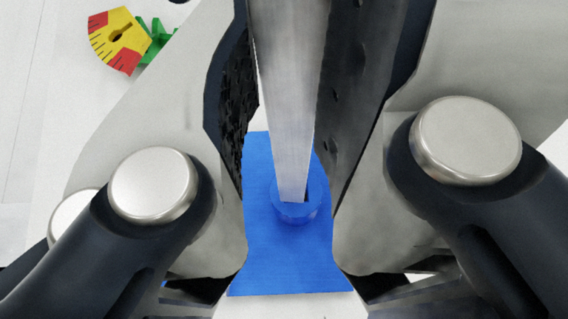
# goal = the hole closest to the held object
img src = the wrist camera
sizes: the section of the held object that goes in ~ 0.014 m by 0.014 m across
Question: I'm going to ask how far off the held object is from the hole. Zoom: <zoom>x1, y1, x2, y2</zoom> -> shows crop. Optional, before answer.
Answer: <zoom>250, 140, 350, 240</zoom>
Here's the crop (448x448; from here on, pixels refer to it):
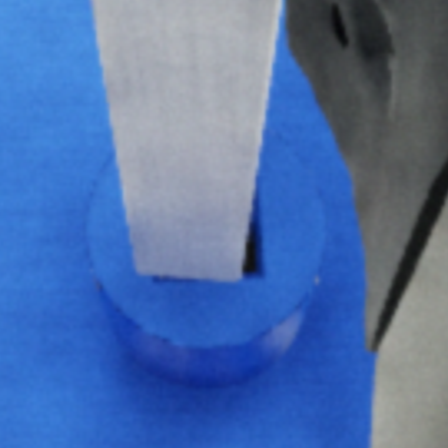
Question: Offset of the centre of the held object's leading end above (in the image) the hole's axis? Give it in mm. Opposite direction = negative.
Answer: -5.0
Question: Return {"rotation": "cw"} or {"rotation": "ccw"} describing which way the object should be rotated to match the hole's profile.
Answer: {"rotation": "ccw"}
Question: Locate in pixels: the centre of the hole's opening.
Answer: x=205, y=226
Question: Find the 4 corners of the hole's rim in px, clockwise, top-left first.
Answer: x=152, y=179, x=253, y=174, x=260, y=274, x=156, y=278
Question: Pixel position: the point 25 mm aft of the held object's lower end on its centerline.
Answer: x=191, y=173
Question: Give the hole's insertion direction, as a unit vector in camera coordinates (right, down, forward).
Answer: [0.03, 0.35, 0.94]
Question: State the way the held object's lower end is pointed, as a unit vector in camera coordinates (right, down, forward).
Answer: [0.03, 0.35, 0.94]
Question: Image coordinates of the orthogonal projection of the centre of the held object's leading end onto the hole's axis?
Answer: x=206, y=191
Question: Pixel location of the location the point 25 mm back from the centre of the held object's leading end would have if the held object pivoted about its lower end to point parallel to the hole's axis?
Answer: x=191, y=173
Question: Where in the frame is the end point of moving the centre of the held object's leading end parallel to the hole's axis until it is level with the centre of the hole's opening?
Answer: x=192, y=259
